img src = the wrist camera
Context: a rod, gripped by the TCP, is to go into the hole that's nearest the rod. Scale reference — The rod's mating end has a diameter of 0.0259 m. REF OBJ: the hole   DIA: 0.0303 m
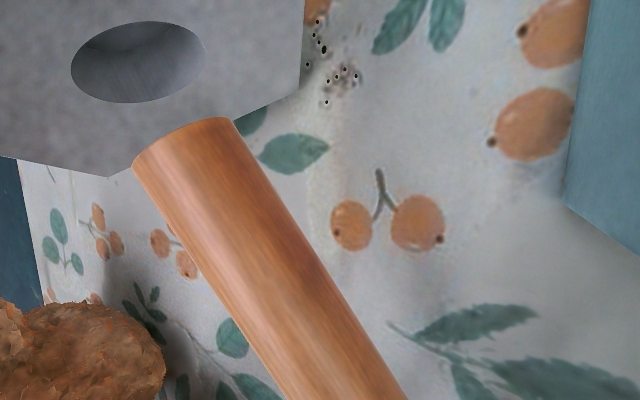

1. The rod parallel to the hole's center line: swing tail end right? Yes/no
No
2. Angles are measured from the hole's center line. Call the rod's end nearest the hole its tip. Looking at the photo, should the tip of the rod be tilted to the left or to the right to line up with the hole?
To the right.
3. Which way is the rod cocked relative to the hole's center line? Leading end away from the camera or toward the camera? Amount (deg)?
Toward, 3.7°
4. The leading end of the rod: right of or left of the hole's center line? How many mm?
Left, 0.2 mm
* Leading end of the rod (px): (184, 144)
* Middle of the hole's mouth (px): (146, 68)
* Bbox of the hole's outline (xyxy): [70, 21, 206, 103]
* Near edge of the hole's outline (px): (123, 23)
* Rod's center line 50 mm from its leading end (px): (292, 309)
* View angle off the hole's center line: 56.9°
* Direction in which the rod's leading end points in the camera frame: [-0.52, -0.85, -0.09]
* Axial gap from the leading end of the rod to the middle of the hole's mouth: 21.1 mm
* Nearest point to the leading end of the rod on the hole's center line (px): (185, 144)
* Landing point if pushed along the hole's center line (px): (145, 68)
